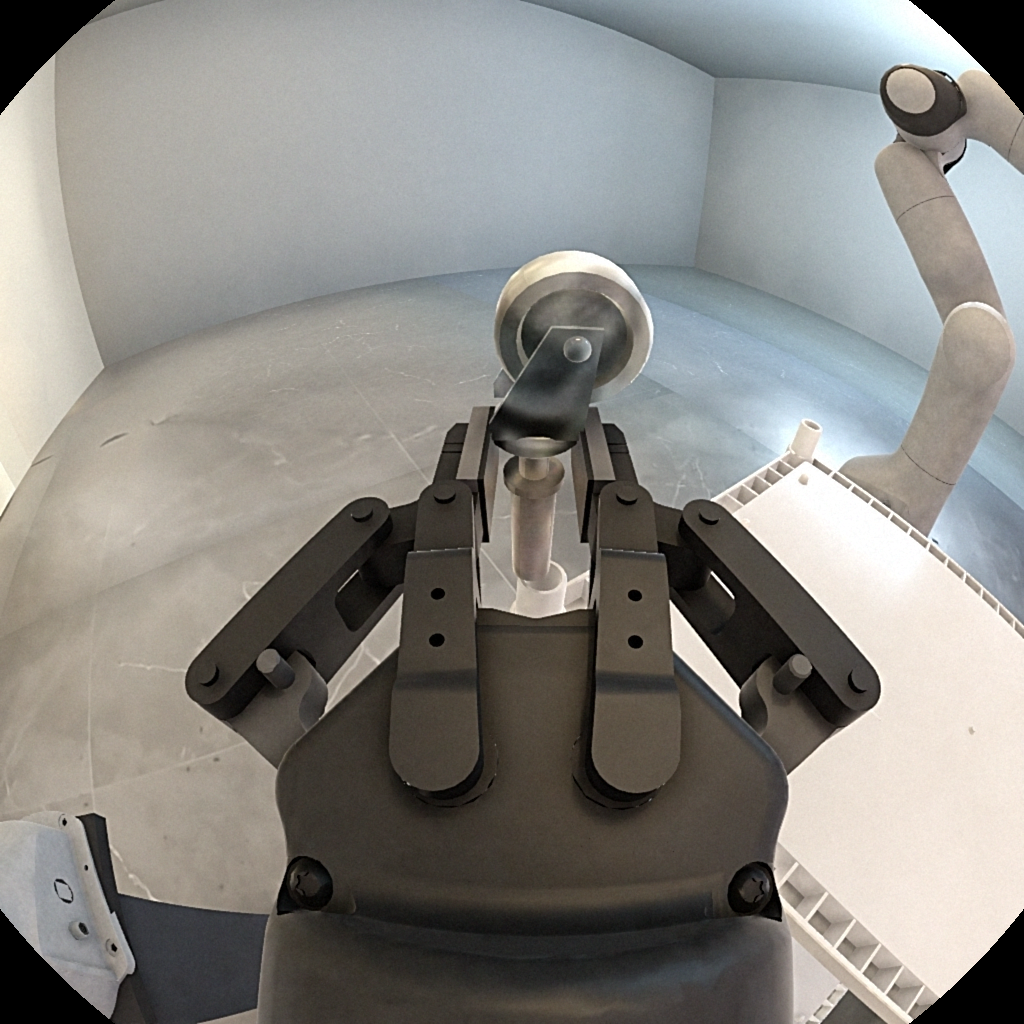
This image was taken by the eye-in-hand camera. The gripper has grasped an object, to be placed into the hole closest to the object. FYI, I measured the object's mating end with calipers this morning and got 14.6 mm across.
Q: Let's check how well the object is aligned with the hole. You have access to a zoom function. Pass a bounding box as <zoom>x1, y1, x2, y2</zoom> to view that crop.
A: <zoom>450, 460, 600, 610</zoom>
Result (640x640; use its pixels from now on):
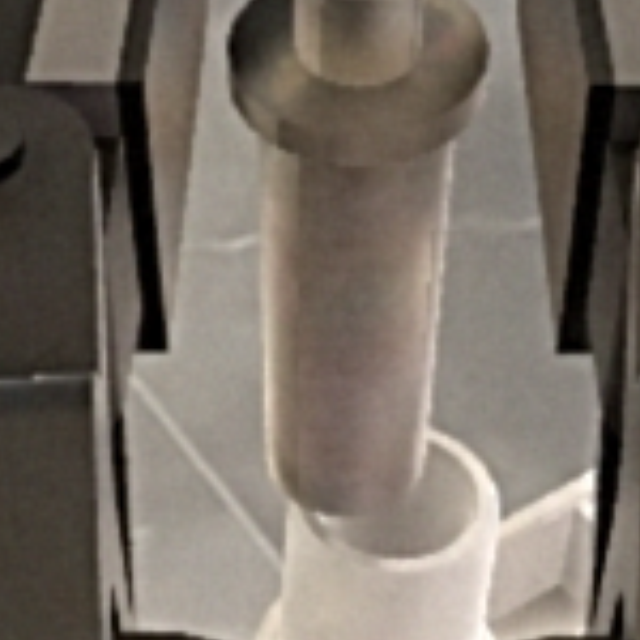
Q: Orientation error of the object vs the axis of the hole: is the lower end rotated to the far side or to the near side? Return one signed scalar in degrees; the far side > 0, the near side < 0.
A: 7
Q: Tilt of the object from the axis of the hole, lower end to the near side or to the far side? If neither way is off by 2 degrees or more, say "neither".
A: far side
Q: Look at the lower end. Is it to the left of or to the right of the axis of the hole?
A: left
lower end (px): (345, 467)
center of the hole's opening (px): (395, 494)
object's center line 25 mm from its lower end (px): (356, 296)
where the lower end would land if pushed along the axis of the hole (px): (343, 494)
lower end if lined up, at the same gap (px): (399, 467)
